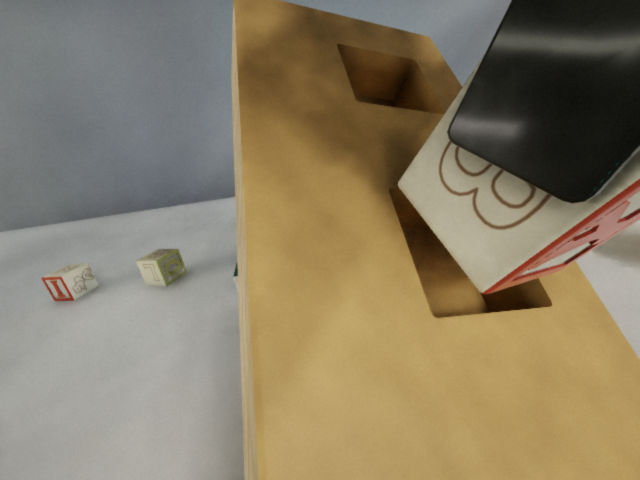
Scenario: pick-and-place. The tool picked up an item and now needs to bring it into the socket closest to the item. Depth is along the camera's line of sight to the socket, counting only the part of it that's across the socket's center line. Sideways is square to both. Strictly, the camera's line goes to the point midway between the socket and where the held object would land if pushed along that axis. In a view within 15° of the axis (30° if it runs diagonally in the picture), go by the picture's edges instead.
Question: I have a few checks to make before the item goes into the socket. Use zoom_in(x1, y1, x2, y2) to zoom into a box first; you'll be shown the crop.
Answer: zoom_in(320, 90, 630, 400)
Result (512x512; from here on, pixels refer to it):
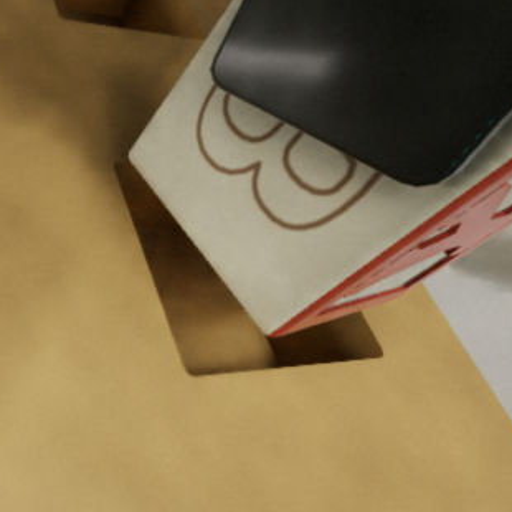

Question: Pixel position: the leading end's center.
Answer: (256,229)

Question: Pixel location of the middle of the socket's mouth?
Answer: (243,255)

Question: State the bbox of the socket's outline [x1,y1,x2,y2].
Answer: [110, 161, 387, 377]

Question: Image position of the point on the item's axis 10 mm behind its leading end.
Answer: (312,175)

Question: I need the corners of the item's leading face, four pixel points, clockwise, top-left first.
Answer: (121,155), (251,157), (392,302), (265,343)

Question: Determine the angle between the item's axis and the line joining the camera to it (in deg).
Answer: 65°

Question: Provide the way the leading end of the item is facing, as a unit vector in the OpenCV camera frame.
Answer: [-0.35, 0.64, 0.69]

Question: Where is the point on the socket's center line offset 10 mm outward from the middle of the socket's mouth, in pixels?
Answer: (294,215)

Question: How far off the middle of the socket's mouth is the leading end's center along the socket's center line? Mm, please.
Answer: 4.7 mm

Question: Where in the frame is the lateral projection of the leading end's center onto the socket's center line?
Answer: (265,237)

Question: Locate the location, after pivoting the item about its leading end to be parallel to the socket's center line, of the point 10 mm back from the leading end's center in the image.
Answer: (312,184)

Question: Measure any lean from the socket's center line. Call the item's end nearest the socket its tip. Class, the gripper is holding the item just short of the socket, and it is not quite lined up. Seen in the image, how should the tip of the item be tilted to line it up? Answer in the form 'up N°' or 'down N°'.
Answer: up 5°

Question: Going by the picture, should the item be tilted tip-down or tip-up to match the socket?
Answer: tip-up

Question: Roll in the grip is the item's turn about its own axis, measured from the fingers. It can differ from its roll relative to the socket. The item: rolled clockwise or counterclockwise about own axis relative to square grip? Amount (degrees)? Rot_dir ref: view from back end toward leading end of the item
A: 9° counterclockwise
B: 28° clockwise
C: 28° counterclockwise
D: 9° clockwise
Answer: D

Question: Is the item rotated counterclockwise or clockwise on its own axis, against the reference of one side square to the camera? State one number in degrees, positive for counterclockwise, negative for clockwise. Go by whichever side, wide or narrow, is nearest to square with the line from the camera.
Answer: -20

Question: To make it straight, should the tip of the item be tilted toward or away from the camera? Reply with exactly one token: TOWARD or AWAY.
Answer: AWAY

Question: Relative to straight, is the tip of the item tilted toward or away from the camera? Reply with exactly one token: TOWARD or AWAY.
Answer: TOWARD

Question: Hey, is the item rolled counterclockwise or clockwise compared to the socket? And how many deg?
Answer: counterclockwise, 12°

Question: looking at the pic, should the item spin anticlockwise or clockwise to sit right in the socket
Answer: clockwise
